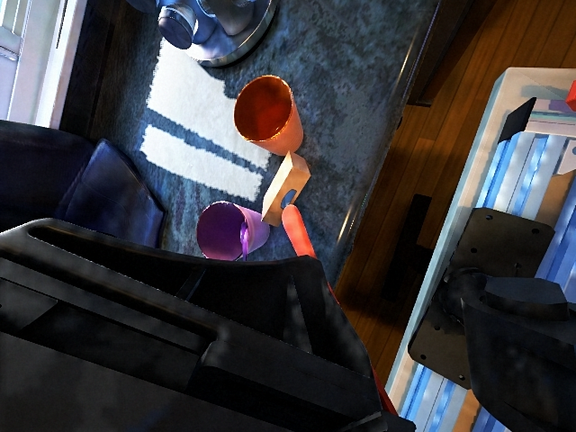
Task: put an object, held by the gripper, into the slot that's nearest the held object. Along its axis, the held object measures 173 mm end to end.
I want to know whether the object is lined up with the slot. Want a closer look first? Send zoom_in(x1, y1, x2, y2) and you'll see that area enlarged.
zoom_in(240, 170, 340, 270)
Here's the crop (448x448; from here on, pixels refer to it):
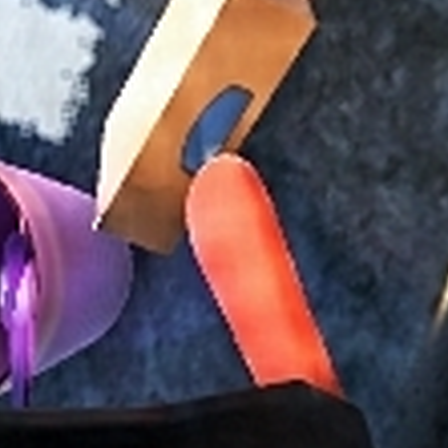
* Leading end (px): [208, 178]
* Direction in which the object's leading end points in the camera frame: [-0.24, -0.56, 0.79]
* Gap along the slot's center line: 0.020 m
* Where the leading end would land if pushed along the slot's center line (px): [204, 134]
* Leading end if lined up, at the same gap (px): [216, 174]
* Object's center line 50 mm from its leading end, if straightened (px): [221, 328]

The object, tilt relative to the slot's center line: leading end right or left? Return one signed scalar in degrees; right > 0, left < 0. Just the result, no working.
-11

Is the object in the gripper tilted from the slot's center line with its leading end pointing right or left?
Left

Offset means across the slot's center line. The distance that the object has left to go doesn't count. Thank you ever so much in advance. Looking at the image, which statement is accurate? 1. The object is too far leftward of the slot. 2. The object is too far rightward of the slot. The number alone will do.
1

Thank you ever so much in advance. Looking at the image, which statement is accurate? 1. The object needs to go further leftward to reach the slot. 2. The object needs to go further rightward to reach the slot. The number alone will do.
2

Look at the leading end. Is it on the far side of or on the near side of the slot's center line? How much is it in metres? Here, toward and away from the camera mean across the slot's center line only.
Far side, 0.001 m

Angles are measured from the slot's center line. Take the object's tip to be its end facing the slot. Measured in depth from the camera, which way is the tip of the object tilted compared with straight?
Toward the camera
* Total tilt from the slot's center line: 11°
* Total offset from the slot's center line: 0.002 m
